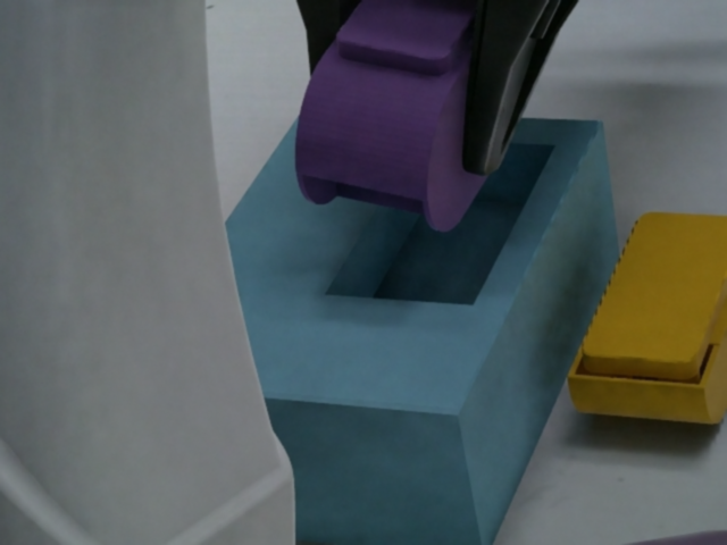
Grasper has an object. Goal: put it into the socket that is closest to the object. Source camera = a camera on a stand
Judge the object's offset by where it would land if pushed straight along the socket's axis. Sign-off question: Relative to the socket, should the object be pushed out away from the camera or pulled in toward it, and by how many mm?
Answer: In toward the camera, 2 mm

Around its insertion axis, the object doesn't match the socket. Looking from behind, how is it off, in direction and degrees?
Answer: Clockwise by 4°

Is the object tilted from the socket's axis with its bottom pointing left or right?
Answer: Left

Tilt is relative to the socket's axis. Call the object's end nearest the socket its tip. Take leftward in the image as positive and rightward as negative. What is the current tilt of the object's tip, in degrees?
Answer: 5°

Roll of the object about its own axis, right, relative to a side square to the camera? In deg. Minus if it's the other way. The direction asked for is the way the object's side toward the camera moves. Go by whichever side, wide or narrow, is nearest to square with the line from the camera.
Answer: -25

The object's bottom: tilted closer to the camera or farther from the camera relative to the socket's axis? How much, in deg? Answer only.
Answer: Farther, 7°

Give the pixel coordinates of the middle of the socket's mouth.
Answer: [444, 217]

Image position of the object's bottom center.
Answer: [421, 169]

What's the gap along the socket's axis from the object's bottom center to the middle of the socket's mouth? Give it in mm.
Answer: 13 mm

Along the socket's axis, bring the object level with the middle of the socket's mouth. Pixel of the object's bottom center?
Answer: [429, 214]
